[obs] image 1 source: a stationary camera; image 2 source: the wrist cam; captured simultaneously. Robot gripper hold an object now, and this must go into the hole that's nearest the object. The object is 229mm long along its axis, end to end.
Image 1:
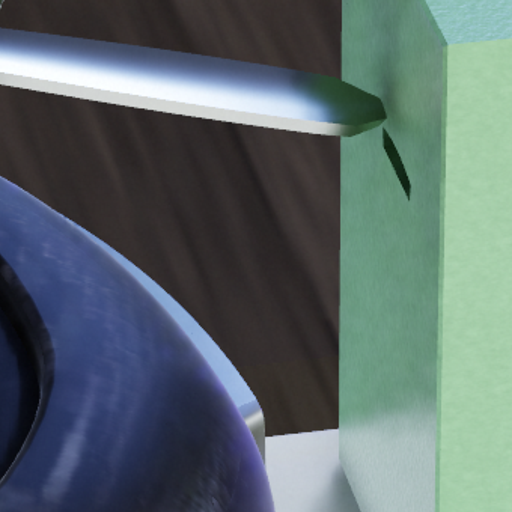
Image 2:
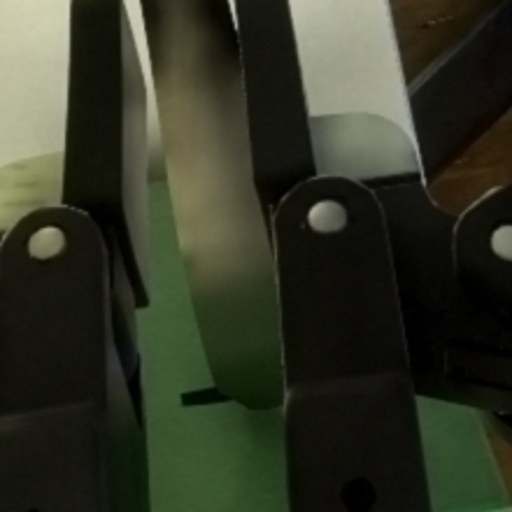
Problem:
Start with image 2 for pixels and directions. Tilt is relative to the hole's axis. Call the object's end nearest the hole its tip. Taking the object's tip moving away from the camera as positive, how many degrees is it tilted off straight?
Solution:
15°
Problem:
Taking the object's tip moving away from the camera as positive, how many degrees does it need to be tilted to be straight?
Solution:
-15°
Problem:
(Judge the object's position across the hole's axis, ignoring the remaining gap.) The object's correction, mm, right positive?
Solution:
-5.7 mm
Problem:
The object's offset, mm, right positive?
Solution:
5.7 mm
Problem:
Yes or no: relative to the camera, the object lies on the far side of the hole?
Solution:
No
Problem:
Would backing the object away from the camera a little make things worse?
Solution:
No
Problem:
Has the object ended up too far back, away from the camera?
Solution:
No
